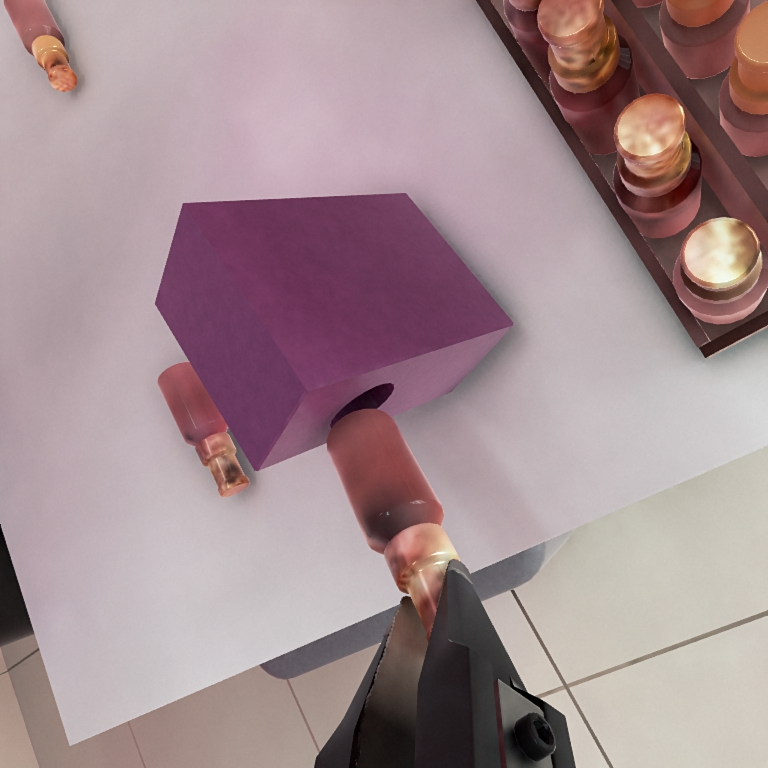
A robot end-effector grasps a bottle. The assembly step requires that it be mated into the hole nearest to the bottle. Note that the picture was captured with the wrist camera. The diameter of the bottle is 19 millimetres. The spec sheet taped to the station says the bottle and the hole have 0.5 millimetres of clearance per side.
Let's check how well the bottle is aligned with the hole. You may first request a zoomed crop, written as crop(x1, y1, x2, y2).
crop(240, 260, 550, 570)
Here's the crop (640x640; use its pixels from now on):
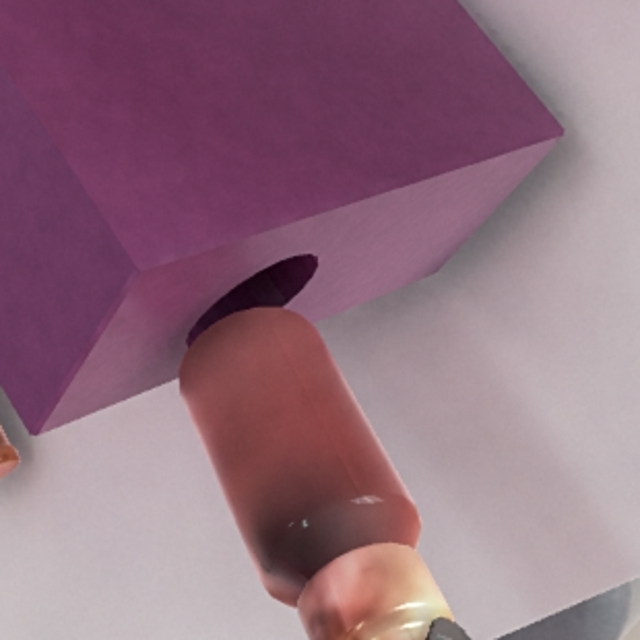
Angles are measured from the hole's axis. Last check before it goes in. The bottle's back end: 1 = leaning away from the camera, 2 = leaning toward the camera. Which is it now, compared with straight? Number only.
2
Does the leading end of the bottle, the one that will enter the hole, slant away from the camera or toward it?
away
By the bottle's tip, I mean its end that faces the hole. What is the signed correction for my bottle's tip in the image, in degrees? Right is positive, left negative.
-6°
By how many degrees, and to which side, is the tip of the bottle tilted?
6° to the right
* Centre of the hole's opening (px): [253, 302]
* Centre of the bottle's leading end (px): [245, 355]
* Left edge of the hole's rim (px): [187, 348]
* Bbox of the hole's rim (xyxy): [186, 254, 317, 349]
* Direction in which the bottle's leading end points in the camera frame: [-0.36, -0.63, 0.68]
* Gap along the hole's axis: 5 mm
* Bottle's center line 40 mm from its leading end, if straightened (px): [430, 629]
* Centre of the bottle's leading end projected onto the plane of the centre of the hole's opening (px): [223, 323]
